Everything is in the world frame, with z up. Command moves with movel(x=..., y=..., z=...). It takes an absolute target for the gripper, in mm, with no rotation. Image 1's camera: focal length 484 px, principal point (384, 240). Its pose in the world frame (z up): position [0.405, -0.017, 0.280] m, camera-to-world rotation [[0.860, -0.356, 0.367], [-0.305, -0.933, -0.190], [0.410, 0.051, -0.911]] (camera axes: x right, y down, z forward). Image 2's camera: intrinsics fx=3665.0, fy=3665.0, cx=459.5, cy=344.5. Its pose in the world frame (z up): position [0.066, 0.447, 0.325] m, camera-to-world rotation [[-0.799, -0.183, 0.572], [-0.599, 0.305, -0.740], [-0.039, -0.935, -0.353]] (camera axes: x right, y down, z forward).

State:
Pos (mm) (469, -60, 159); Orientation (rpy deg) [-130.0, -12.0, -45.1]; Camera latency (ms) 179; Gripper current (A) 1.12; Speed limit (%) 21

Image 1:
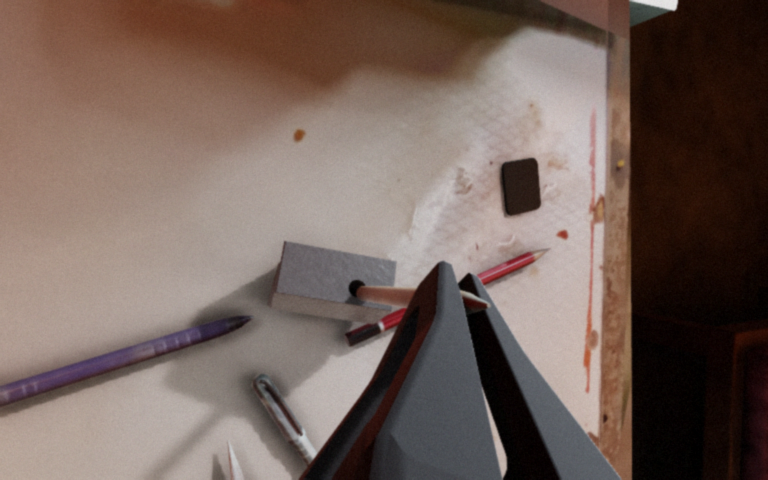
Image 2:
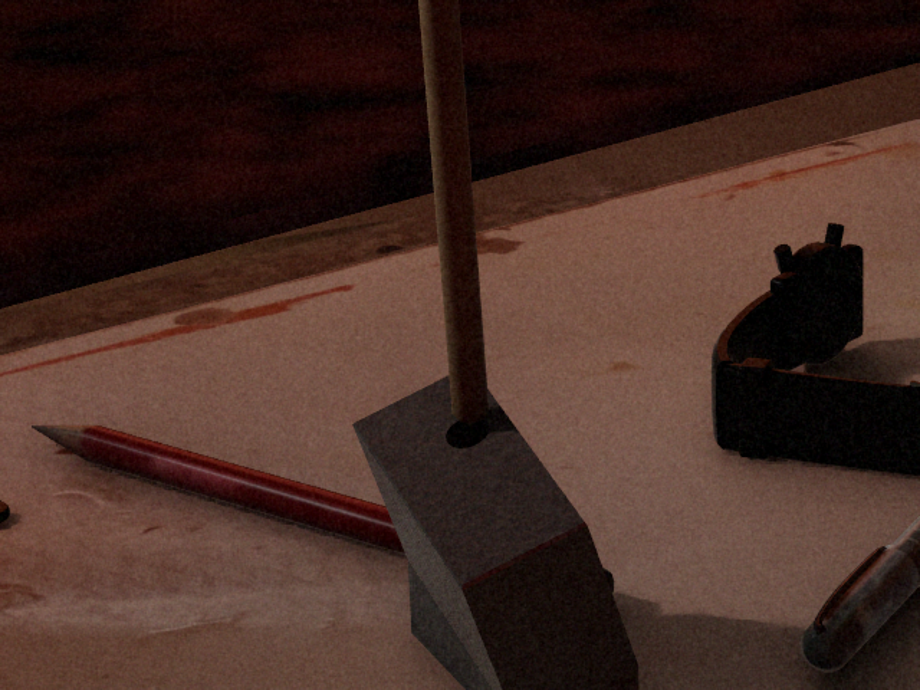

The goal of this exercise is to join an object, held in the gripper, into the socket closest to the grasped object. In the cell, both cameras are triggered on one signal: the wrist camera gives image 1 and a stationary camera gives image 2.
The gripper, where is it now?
(469, -60, 159)
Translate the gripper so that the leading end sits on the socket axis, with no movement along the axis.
movel(x=468, y=-57, z=158)
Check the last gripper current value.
1.12 A
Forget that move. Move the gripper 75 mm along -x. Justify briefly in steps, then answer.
Now at (469, -60, 159)
Move by (-75, 0, 0)
x: 469 - 75 = 394
y: -60 + 0 = -60
z: 159 + 0 = 159
=> movel(x=394, y=-60, z=159)
